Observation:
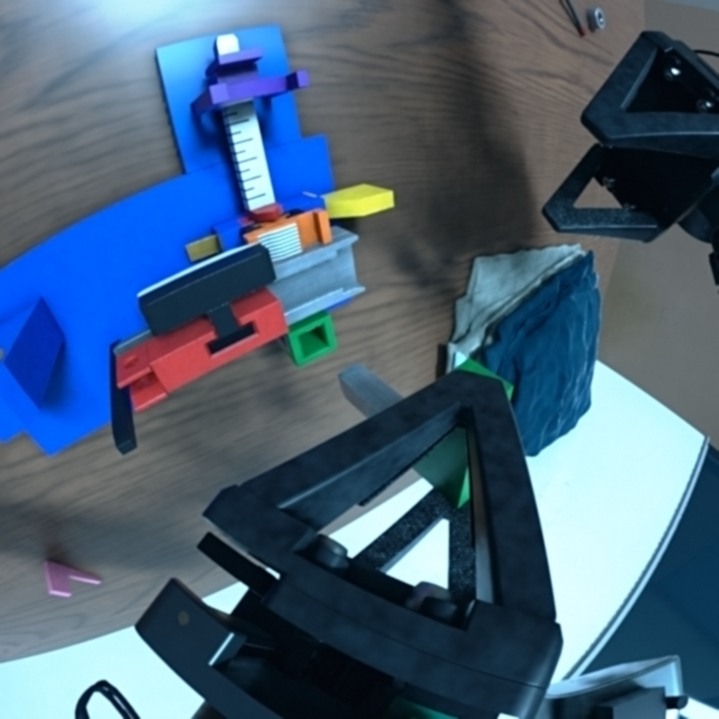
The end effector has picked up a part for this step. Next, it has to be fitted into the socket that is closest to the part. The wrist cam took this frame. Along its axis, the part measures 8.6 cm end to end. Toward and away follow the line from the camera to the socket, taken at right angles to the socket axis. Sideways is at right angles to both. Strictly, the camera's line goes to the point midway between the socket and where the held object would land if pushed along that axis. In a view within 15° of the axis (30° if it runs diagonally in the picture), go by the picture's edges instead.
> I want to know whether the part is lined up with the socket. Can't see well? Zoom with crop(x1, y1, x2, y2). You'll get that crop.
crop(290, 300, 410, 420)
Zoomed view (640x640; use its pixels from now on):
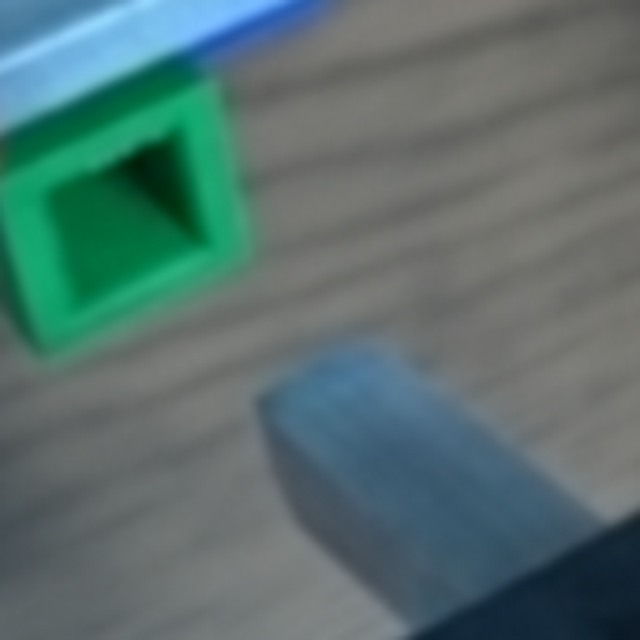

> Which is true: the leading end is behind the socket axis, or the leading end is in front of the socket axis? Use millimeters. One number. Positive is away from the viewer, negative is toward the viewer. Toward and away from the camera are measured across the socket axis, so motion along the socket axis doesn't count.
9.2

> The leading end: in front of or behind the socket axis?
behind

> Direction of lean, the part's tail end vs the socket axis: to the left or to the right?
right

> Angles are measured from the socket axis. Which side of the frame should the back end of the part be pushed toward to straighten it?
Left

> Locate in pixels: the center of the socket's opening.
[127, 224]

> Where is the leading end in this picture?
[307, 408]

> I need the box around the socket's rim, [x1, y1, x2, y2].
[40, 128, 208, 318]

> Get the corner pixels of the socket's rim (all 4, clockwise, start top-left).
[40, 196], [180, 128], [208, 250], [75, 318]

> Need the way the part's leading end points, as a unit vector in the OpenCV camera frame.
[-0.60, -0.47, 0.64]

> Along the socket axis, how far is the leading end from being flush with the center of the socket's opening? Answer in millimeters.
27.4 mm

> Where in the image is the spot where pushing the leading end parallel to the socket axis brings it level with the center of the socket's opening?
[171, 271]

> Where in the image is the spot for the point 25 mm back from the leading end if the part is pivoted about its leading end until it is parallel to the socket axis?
[456, 558]
